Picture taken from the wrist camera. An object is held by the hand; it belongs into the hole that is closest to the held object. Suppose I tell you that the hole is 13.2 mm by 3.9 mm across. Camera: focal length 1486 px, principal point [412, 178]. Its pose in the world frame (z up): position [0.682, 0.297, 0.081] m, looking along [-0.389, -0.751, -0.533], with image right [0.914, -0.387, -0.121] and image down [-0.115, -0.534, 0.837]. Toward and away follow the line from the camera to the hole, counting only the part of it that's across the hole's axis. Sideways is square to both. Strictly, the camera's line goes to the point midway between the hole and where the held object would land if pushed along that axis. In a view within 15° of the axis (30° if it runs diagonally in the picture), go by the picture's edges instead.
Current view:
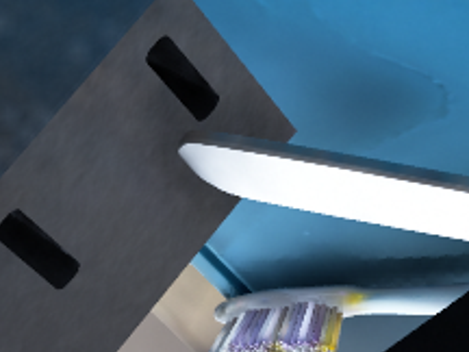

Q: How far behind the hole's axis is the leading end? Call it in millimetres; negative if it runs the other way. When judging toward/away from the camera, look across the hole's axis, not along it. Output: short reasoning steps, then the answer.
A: Leading end at [187, 157], hole at [183, 79]
Gap along the axis ≈ 3.5 mm
Pushed straight in, it lands at [169, 146]
Its miss has a component of 20.2 px away from the viewer
Scale that way ≈ 6.47 px/mm
Offset = 20.2 / 6.47 = 3.1 mm
Answer: +3.1
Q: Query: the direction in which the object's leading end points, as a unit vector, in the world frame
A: [-0.94, -0.07, -0.34]
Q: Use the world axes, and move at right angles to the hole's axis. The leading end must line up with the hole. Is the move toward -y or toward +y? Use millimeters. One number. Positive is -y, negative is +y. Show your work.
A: Move toward the bottom of the picture ≈ -7.6 mm, along [-0.53, -0.25, 0.81]
Move away from the viewer ≈ -3.1 mm, along [0.14, -0.97, -0.21]
y: -7.6 × -0.25 + -3.1 × -0.97 = 4.9 mm
Answer: -4.9
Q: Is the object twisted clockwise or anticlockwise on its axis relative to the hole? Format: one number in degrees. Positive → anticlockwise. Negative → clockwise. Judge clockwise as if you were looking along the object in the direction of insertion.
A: -4
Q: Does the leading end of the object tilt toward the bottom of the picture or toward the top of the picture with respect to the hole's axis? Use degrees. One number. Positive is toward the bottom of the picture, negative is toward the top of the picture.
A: +14
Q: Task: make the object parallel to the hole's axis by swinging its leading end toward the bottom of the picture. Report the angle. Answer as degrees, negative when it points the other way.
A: -14
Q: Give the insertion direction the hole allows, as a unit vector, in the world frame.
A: [-0.84, 0.00, -0.54]
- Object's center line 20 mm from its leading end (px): [319, 181]
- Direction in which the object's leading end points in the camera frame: [-0.79, -0.14, 0.59]
